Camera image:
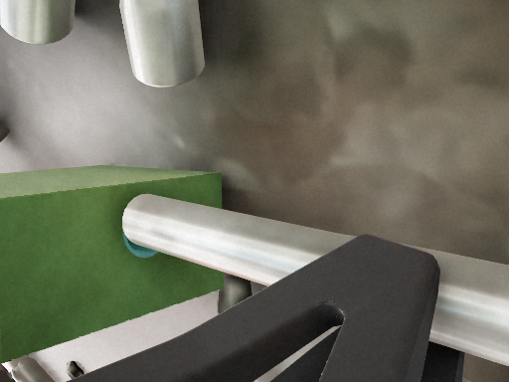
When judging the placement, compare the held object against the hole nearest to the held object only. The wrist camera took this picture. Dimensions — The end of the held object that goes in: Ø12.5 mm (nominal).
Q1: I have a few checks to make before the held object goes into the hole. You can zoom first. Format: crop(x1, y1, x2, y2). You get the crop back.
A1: crop(50, 80, 320, 350)
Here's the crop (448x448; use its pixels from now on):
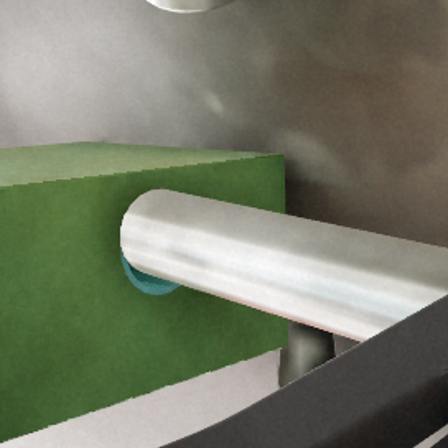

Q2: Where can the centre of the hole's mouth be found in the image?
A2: (162,242)

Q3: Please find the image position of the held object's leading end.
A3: (151,229)

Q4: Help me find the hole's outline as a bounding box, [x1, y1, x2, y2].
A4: [125, 195, 196, 288]

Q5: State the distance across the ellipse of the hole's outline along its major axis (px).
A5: 93 px

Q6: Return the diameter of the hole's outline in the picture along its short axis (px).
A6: 70 px

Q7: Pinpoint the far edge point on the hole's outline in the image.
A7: (196,247)

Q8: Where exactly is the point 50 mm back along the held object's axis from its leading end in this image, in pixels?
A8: (404,296)

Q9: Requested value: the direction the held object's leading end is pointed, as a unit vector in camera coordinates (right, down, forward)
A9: [-0.70, -0.12, 0.70]

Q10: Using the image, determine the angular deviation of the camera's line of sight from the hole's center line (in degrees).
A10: 41.8°

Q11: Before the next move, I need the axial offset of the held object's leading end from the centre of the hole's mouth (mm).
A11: 3.7 mm

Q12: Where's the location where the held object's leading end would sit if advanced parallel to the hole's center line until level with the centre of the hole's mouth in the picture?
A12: (135,227)

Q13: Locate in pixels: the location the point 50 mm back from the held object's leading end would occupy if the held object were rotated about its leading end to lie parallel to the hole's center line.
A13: (435,270)

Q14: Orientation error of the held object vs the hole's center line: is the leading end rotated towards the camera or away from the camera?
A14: away

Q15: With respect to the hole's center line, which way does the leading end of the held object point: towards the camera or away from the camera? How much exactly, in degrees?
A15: away, 5.7°

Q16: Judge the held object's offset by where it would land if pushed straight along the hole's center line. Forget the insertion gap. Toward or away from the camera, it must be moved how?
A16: Away from the camera

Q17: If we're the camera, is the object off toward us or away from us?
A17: toward us

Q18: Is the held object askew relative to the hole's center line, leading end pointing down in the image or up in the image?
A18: up

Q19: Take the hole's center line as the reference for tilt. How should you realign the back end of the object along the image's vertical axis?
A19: Tilt it up
